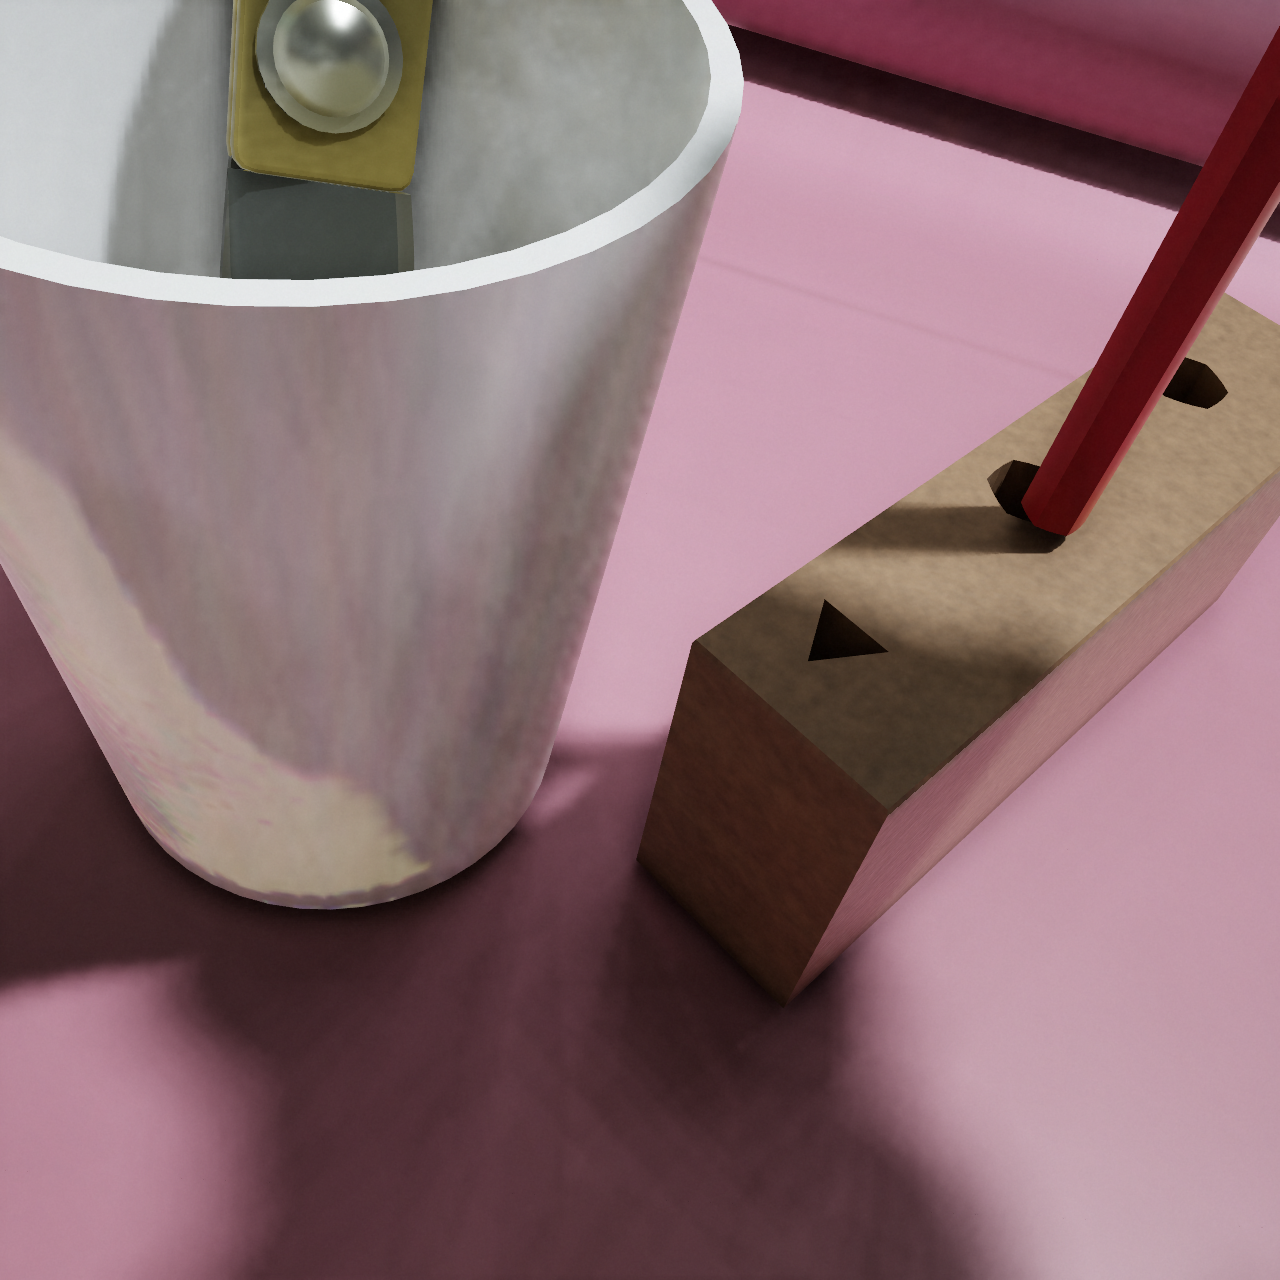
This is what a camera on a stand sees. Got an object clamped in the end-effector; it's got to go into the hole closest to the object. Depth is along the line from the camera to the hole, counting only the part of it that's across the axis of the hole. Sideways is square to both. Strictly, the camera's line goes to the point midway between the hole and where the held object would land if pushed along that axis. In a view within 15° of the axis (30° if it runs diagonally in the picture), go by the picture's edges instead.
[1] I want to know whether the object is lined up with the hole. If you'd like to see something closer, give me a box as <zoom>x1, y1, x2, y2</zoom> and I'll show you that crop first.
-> <zoom>920, 330, 1220, 630</zoom>
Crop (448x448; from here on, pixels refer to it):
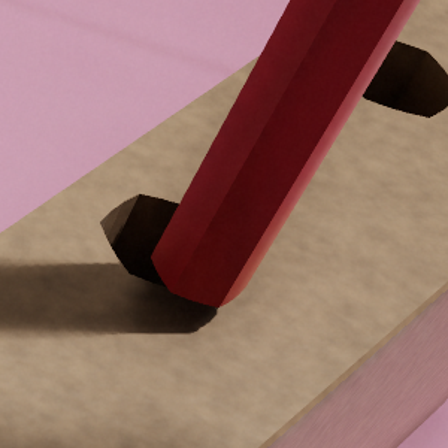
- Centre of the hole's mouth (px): (169, 243)
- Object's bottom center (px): (198, 271)
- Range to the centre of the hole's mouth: 18.2 cm
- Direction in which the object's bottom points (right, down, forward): [-0.15, 0.62, 0.77]
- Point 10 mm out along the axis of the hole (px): (212, 161)
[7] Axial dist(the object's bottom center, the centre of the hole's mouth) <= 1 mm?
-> No
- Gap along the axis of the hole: 3.3 mm
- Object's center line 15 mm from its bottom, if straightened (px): (268, 142)
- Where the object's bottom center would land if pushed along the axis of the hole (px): (184, 297)
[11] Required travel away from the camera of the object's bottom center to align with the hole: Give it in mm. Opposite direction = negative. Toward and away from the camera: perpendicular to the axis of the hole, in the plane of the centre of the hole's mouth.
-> +5.9
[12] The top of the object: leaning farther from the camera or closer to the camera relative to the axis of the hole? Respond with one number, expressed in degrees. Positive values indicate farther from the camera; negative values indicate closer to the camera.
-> +1.0
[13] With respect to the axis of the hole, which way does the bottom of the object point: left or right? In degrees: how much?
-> 1.2° left
